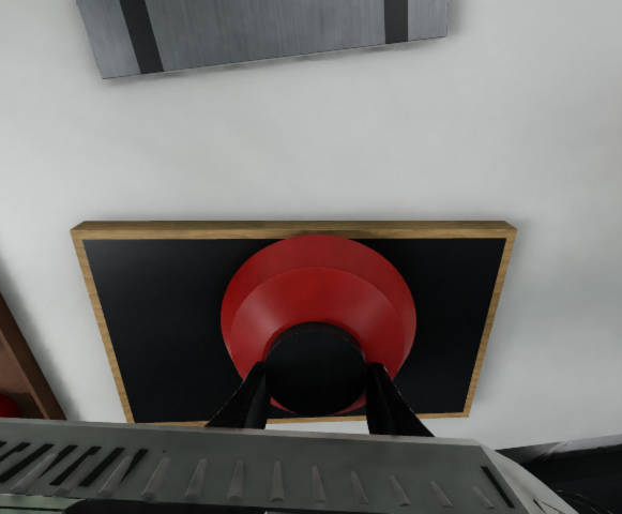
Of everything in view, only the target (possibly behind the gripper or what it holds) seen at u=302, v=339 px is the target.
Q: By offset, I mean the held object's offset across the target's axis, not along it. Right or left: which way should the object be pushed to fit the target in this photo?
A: It should be pushed to the left.

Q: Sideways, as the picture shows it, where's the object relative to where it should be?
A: Too far right

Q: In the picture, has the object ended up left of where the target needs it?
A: No

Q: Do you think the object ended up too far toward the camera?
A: Yes

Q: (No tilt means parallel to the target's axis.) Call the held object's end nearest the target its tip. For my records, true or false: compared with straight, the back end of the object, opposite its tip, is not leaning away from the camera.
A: True

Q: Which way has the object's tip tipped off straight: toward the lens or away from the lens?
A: Away from the lens, by 5°.

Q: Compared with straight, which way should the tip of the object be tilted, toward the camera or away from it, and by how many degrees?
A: Toward the camera, 5°

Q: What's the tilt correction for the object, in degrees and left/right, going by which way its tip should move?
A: 4° left

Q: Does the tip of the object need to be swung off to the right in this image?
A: No.
